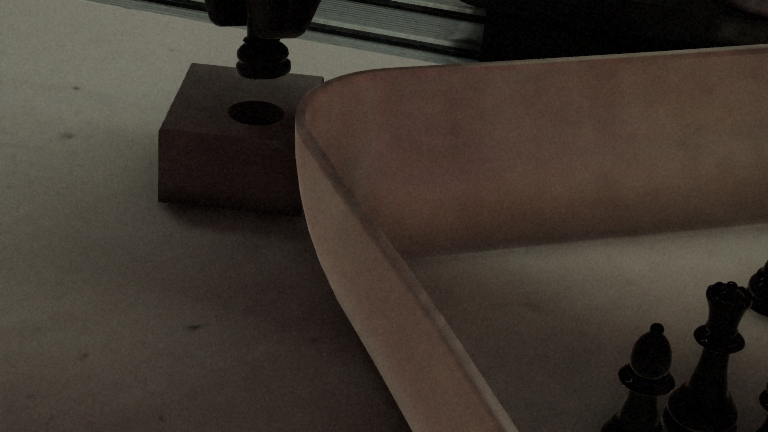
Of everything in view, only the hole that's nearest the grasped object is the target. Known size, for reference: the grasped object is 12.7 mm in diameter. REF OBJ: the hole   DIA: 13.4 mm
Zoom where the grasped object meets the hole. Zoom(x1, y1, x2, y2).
zoom(210, 0, 350, 140)
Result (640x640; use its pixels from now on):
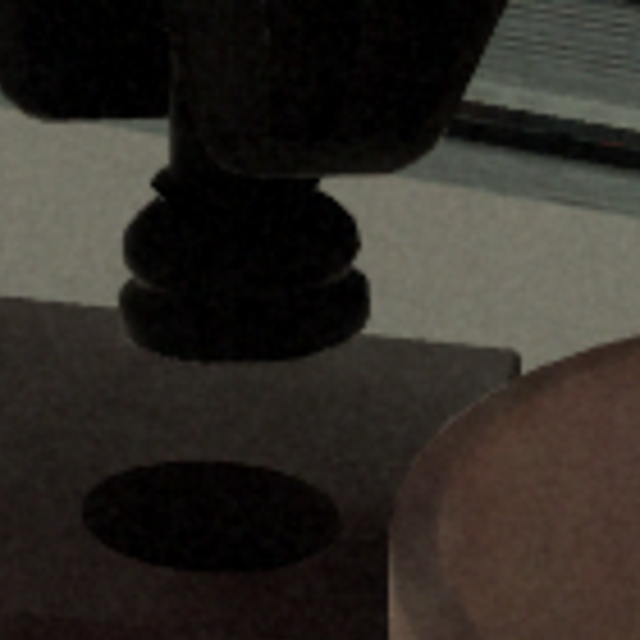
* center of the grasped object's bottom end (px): (245, 328)
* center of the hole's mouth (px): (211, 515)
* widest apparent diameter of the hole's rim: 262 px
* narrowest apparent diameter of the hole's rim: 112 px
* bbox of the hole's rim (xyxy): [80, 460, 342, 573]
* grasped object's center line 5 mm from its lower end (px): (240, 233)
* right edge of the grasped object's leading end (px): (371, 323)
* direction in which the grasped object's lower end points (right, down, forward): [0.02, 0.91, 0.41]
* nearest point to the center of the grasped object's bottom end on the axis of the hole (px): (219, 339)
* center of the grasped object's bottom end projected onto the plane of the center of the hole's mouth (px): (238, 504)

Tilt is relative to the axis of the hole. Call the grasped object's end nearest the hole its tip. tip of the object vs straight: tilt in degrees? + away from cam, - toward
-5.4°

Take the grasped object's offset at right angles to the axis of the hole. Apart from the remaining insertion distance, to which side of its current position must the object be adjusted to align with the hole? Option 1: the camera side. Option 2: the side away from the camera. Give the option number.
1

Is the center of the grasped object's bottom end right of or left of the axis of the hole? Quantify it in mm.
right, 1 mm

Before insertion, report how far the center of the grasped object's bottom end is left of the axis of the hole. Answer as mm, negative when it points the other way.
-1
